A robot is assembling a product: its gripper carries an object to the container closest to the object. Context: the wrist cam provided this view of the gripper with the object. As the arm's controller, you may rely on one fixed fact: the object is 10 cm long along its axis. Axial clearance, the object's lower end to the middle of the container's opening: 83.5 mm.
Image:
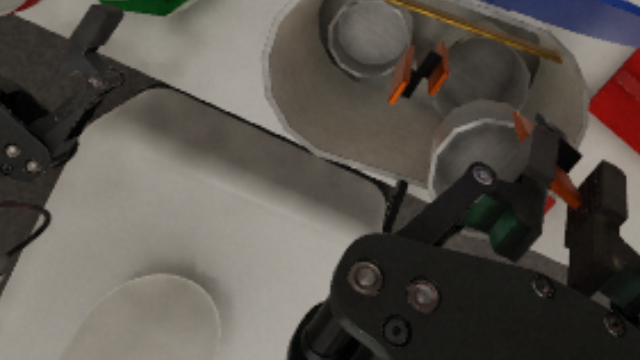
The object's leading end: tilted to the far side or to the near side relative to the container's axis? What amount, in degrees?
7° to the far side
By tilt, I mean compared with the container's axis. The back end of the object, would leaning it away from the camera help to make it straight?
Yes
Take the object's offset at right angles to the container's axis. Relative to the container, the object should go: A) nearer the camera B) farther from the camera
A
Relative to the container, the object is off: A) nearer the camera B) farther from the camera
B
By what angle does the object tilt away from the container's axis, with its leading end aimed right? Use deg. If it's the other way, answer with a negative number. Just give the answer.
0
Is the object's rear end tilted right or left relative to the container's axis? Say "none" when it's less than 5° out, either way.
none
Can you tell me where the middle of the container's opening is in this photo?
[479, 84]
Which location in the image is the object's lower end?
[484, 152]
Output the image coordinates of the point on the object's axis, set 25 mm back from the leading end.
[488, 170]
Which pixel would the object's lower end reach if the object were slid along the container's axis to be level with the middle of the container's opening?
[472, 94]
